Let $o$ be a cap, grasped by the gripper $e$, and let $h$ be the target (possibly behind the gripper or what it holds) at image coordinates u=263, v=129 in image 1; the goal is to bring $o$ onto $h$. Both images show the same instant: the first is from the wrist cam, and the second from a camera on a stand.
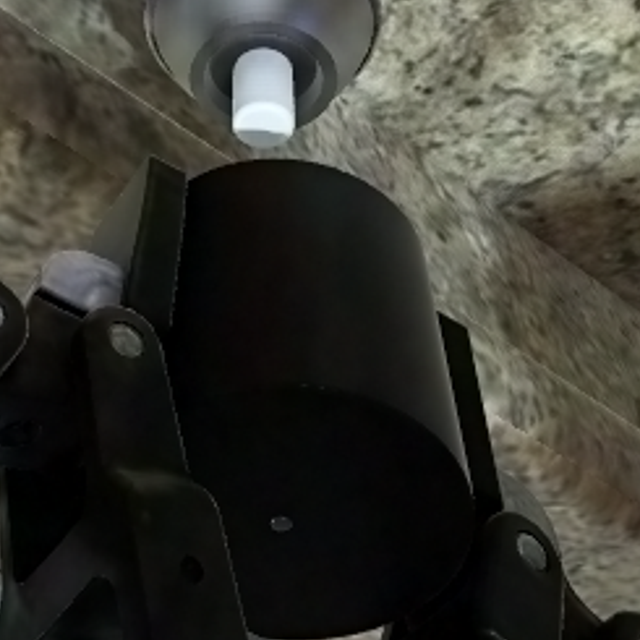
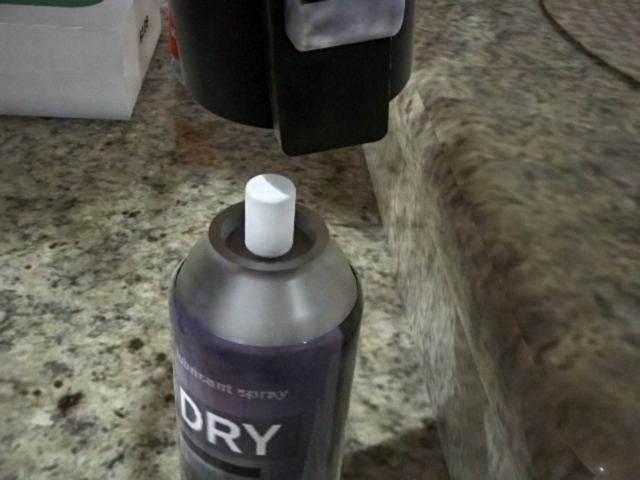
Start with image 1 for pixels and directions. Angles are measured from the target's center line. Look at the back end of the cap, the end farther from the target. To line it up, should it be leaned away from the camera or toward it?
Away
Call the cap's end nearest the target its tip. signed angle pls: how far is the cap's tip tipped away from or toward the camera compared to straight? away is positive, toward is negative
+9°
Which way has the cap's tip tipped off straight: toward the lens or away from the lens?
Away from the lens, by 9°.
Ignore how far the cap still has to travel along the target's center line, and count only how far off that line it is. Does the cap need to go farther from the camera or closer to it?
Closer to the camera, by 9.7 mm.
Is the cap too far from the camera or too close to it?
Too far from the camera, by 9.7 mm.
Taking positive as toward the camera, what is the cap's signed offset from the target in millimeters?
-9.7 mm
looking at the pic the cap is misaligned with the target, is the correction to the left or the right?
to the left
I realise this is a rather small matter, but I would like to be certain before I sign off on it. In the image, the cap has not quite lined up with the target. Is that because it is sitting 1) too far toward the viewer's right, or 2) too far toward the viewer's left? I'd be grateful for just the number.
1
